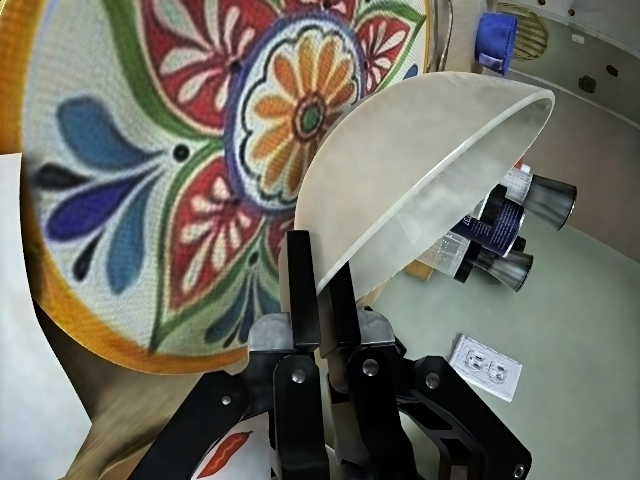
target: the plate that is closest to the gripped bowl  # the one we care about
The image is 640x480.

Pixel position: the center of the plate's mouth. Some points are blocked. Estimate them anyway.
(326, 126)
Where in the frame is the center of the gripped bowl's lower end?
(364, 137)
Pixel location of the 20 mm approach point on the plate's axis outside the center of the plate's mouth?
(364, 138)
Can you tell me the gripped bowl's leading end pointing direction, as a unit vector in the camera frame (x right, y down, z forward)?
[-0.57, -0.77, 0.30]
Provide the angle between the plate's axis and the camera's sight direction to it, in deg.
59 degrees
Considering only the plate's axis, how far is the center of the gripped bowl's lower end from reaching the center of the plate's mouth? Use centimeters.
1.4 cm
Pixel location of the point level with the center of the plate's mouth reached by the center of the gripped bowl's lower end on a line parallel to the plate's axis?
(340, 130)
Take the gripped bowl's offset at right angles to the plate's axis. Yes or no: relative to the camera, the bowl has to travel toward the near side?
Yes
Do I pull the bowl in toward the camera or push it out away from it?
Pull it in toward the camera, 14 mm.
